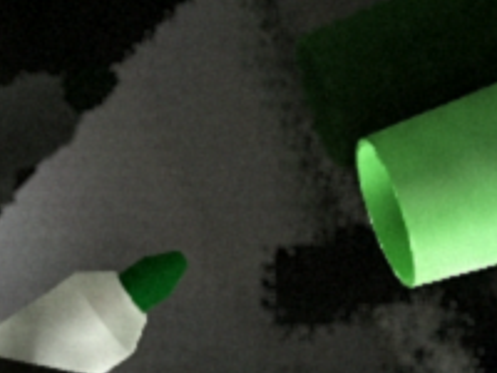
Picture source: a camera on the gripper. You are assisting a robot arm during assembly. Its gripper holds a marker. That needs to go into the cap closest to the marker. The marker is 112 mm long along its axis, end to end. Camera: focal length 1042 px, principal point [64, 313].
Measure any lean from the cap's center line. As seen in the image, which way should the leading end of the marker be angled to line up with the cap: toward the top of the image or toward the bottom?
bottom
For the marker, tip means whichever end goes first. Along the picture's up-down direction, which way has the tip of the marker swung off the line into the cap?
Upward
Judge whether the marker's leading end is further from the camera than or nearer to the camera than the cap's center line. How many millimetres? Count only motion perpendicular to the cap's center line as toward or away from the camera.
Nearer, 10.5 mm
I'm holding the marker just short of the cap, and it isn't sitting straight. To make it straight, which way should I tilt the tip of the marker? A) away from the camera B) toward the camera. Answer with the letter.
A
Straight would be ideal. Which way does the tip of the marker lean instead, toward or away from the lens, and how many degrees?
Toward the lens, 5°
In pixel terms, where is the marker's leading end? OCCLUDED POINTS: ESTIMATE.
[184, 256]
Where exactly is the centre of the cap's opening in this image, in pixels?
[384, 213]
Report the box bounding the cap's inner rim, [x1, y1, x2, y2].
[358, 145, 412, 279]
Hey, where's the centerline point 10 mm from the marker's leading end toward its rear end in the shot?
[96, 318]
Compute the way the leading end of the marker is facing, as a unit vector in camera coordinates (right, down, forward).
[0.80, -0.57, -0.18]
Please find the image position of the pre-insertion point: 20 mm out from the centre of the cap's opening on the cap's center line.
[193, 278]
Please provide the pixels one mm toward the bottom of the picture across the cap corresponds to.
10.0
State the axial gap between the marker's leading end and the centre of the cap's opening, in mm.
20.4 mm
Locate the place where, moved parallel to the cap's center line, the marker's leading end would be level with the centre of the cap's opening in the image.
[401, 182]
